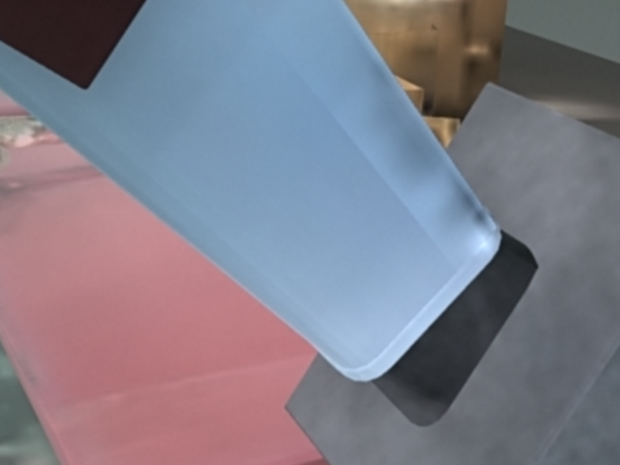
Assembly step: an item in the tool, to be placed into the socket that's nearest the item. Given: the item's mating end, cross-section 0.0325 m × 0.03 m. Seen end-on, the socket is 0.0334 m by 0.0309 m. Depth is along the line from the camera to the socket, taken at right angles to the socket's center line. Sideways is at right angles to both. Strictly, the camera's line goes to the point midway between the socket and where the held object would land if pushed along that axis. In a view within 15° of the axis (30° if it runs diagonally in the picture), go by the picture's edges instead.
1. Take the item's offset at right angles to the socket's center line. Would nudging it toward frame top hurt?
Yes

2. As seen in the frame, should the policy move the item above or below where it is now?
Below

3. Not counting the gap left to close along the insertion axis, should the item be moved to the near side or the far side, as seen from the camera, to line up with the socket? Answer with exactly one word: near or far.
near

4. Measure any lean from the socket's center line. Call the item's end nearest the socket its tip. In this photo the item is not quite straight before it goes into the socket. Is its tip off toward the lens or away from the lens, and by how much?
Away from the lens, 11°

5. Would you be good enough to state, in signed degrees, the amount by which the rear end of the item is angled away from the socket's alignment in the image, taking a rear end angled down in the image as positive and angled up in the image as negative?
-13°
